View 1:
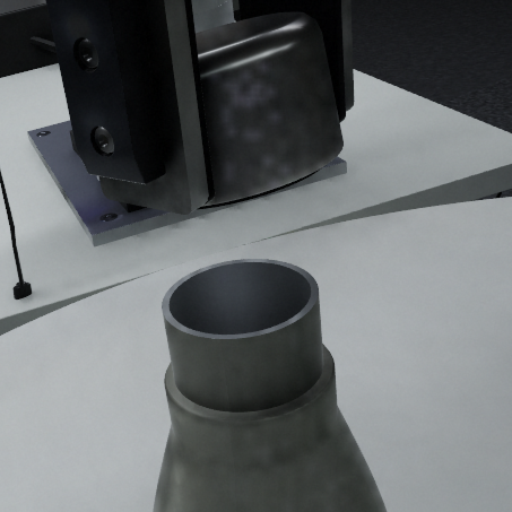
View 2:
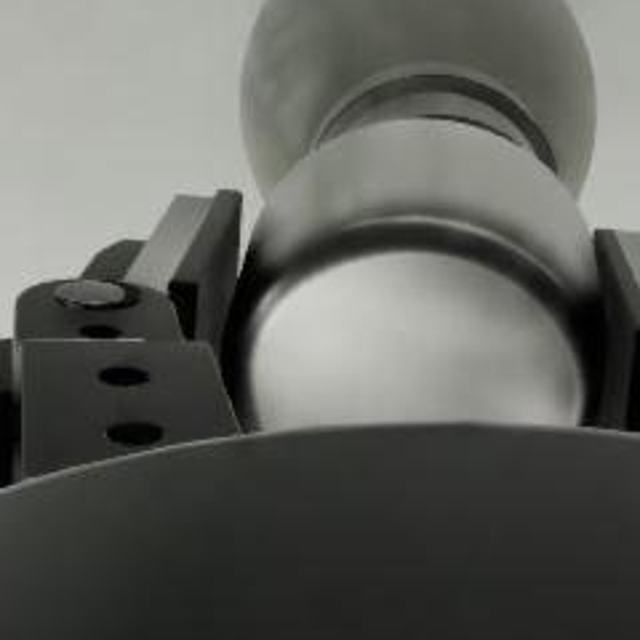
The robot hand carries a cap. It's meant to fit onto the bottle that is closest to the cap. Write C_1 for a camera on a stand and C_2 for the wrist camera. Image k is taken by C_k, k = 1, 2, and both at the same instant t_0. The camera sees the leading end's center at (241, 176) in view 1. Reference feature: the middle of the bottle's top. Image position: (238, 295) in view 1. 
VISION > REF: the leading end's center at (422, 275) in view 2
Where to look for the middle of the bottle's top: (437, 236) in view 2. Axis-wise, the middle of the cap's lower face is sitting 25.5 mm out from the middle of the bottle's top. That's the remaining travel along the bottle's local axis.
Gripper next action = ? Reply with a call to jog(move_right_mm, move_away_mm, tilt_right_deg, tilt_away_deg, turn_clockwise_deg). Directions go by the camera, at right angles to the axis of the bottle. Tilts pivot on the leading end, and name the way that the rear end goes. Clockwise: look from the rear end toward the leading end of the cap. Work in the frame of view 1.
jog(-3.2, -0.8, 7, -8, 0)

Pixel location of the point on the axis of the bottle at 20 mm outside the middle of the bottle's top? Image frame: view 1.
(228, 206)

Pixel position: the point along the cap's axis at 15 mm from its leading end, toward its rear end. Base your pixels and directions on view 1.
(222, 99)

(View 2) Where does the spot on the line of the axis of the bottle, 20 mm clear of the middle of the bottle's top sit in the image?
(442, 280)

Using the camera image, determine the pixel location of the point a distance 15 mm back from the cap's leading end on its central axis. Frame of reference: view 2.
(418, 340)

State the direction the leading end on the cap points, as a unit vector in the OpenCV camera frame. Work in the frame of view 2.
[-0.02, -0.39, 0.92]

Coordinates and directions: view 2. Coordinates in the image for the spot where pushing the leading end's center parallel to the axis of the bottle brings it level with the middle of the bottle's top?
(418, 220)

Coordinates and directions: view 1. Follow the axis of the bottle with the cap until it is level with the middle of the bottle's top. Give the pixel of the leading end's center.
(254, 292)

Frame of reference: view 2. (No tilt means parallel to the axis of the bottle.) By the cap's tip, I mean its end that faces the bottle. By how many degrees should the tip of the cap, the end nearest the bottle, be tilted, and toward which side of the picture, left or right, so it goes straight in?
3° to the left

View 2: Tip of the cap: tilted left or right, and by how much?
Right by 3°
